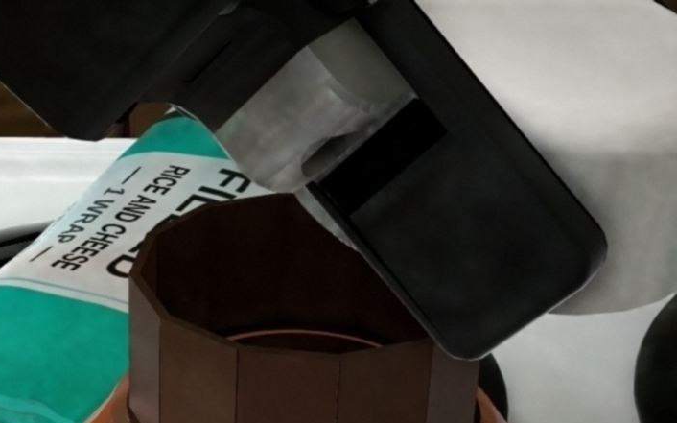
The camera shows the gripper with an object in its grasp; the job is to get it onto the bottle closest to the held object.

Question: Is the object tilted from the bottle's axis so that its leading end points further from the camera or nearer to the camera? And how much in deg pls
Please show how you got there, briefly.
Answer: If it were straight, the object would be seen about 65° from end-on
It's seen about 63° from end-on
Its rear end leans 65 - 63 = 2° nearer to the camera, so its leading end points further from the camera
Final answer: Further, 2 degrees
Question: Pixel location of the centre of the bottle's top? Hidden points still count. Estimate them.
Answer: (310, 267)
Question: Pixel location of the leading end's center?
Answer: (487, 195)
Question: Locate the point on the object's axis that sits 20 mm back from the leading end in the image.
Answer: (532, 54)
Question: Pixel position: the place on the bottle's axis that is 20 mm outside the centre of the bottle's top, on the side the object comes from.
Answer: (317, 127)
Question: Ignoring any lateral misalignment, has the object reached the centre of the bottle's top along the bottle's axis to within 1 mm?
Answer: No
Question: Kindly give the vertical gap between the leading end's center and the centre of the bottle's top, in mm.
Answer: 12.1 mm
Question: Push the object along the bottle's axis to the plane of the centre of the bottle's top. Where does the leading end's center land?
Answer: (479, 279)
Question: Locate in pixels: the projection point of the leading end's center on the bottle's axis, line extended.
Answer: (314, 184)
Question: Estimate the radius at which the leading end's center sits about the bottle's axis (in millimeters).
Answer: 22.1 mm
